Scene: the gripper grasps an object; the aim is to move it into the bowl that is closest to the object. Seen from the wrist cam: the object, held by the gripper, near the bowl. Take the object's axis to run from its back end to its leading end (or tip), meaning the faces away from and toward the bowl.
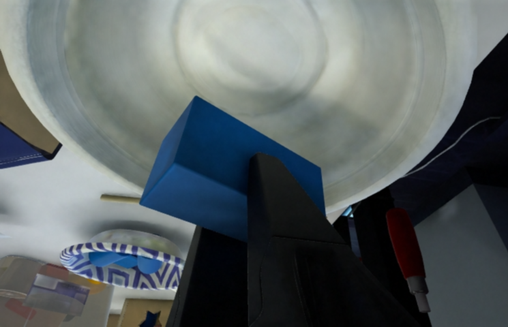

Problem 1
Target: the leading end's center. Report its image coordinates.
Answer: (244, 154)
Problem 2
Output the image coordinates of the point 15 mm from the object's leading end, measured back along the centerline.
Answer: (241, 184)
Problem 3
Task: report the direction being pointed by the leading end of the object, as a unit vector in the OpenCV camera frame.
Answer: [0.05, -0.77, 0.63]
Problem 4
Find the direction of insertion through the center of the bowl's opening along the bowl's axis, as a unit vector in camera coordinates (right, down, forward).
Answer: [0.03, -0.78, 0.62]
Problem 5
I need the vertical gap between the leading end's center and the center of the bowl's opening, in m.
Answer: 0.0026
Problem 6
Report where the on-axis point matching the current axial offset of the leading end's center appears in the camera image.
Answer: (240, 135)
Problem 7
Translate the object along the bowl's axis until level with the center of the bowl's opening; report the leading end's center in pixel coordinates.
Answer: (245, 149)
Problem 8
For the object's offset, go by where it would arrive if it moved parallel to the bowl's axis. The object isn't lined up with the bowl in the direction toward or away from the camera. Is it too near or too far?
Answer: Too far
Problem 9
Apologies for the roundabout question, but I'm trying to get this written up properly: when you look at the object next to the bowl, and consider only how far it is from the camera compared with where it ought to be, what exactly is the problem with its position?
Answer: It's too far from the camera
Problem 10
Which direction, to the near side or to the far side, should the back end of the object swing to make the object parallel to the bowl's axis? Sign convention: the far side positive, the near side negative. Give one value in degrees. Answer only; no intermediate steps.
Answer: 1
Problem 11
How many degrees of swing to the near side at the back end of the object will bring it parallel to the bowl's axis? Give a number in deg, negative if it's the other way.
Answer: -1
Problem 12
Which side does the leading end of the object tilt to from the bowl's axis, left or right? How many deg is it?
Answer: 1° right
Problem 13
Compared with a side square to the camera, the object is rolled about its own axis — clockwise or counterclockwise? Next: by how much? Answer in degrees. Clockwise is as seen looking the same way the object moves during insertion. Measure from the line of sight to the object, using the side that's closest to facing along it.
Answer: 30° clockwise
